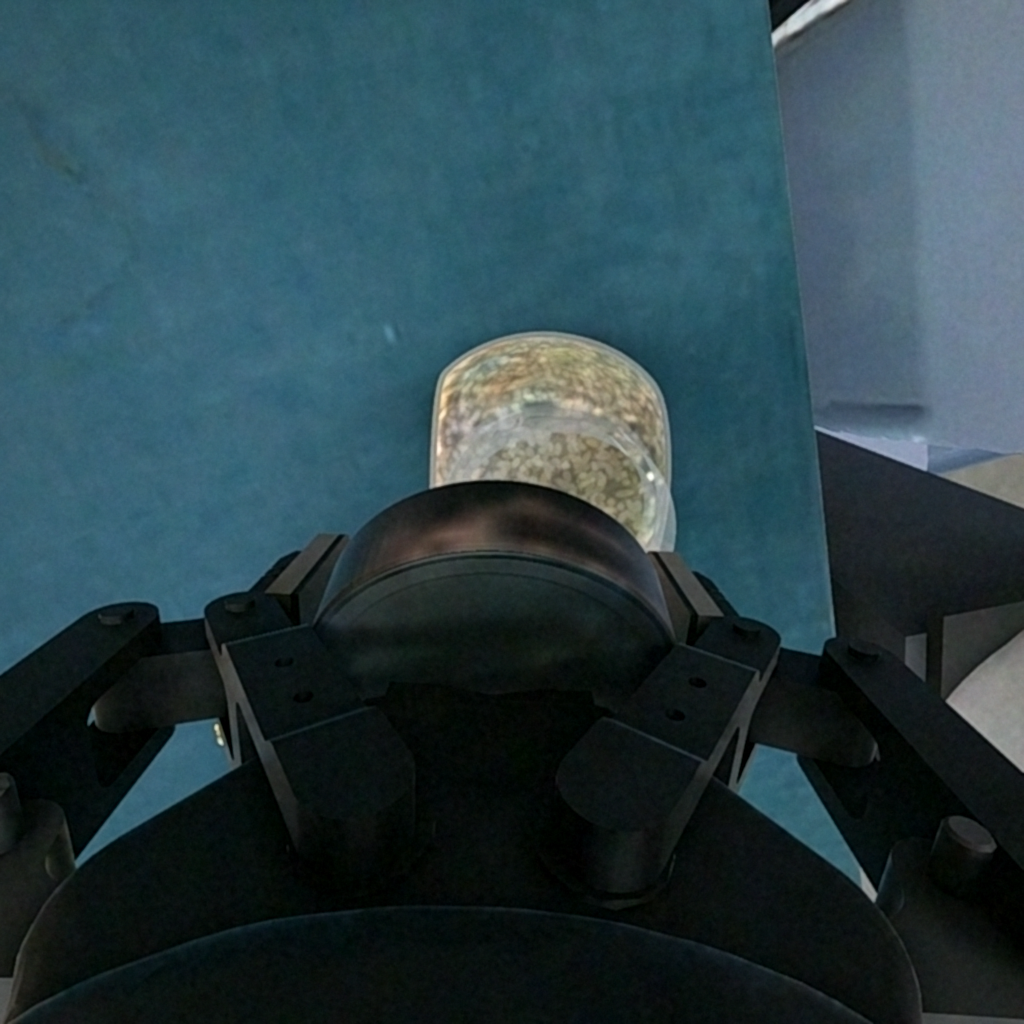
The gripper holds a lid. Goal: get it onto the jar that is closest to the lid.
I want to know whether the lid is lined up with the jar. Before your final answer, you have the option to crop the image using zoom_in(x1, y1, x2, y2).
zoom_in(130, 340, 710, 920)
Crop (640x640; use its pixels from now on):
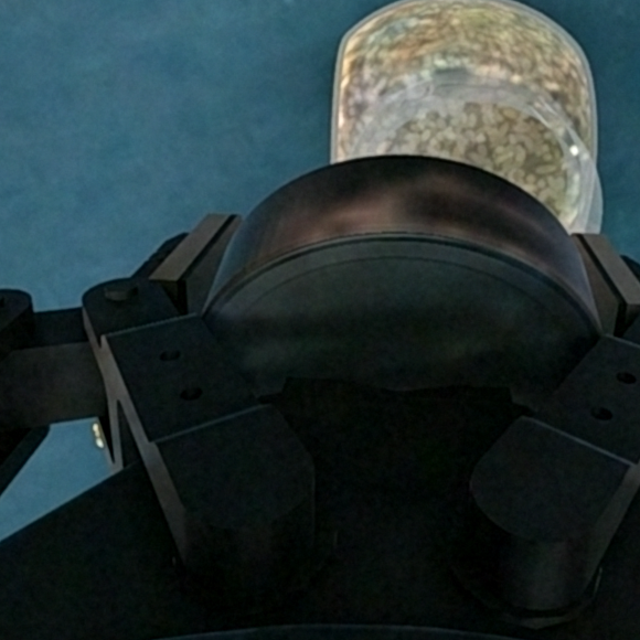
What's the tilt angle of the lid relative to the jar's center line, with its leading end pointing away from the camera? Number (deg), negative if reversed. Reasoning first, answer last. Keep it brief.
If it were straight, the lid would be seen about 29° from end-on
It's seen about 44° from end-on
Its rear end leans 44 - 29 = 15° farther from the camera, so its leading end points closer to the camera
Final answer: -15
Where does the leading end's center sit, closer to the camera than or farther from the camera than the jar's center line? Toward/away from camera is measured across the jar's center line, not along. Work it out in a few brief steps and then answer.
Leading end at (403, 307), jar at (471, 218)
Gap along the axis ≈ 34.5 mm
Pushed straight on, it lands at (403, 233)
Its miss has a component of 6.2 px farther from the camera
Scale that way ≈ 4.0 px/mm
Offset = 6.2 / 4.0 = 1.6 mm
Final answer: farther
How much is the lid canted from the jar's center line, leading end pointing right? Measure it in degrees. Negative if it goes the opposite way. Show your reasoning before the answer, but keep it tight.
Leading end at (403, 307)
10 mm back along its center line: (401, 349)
If it were straight, that would be at (403, 337)
The difference has a component of 3.7 px left
At about 5.95 px/mm, that's 3.7 / 5.95 = 0.6 mm
Its rear end leans asin(0.6 / 10) = 3° that way, so its leading end points right
Final answer: +3
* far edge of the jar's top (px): (483, 333)
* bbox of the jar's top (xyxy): [339, 87, 602, 333]
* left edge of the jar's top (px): (340, 235)
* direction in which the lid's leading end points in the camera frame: [0.01, -0.55, 0.83]
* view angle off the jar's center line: 22°
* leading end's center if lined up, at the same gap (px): (489, 289)
